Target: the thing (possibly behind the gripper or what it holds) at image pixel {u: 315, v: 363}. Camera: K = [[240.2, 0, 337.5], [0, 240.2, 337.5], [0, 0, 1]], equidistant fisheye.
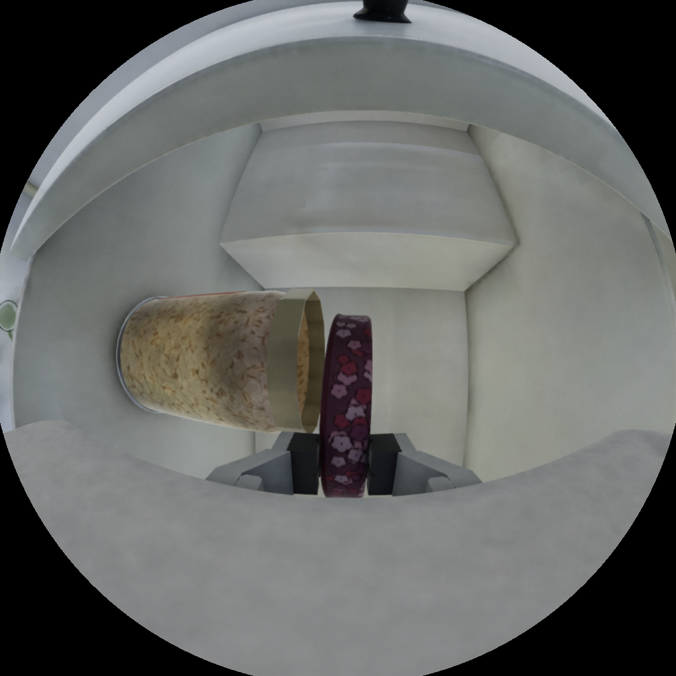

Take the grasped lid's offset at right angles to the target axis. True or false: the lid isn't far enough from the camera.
True
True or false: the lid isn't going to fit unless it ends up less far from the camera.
False
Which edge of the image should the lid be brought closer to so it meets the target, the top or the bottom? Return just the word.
top
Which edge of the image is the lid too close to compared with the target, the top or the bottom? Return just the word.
bottom
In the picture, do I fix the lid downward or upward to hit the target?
Fix it upward in the picture.
